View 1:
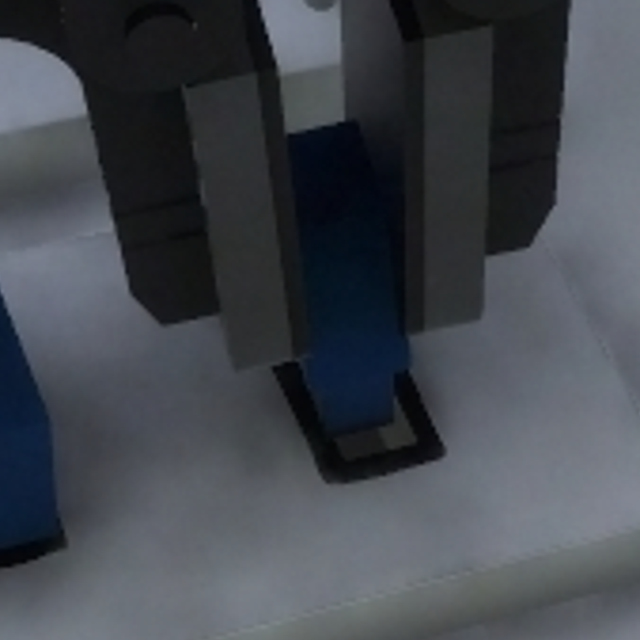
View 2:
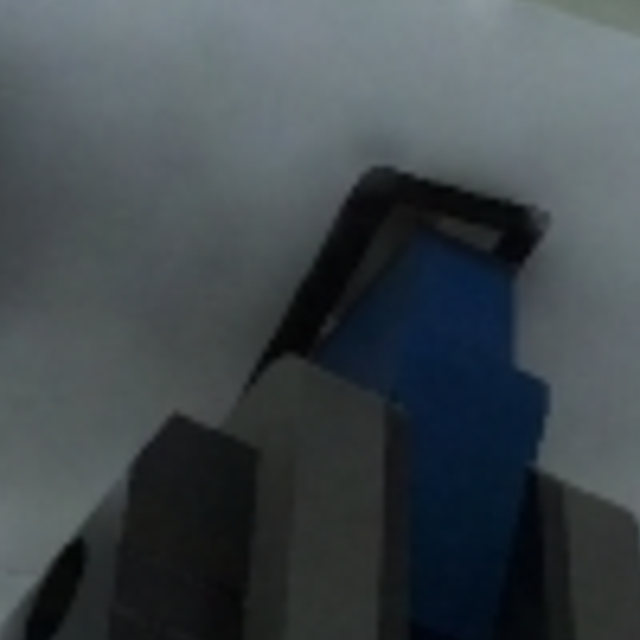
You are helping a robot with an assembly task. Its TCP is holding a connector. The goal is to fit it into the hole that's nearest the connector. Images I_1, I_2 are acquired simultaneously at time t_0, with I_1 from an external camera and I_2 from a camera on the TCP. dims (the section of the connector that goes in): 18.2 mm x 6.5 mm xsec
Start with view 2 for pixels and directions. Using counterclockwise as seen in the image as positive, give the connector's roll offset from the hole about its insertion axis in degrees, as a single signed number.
-6

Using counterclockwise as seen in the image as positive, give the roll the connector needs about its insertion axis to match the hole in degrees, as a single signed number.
6

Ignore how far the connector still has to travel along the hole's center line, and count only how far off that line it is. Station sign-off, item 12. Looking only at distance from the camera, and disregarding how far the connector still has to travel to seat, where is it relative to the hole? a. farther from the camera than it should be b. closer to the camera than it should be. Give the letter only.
b

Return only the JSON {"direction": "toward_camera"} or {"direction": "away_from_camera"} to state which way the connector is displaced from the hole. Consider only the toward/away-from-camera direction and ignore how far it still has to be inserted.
{"direction": "toward_camera"}

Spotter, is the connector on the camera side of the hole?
Yes

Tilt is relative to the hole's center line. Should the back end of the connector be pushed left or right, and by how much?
Right, 10°

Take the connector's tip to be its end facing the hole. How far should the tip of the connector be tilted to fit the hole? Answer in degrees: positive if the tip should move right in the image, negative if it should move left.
-10°

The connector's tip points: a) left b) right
b
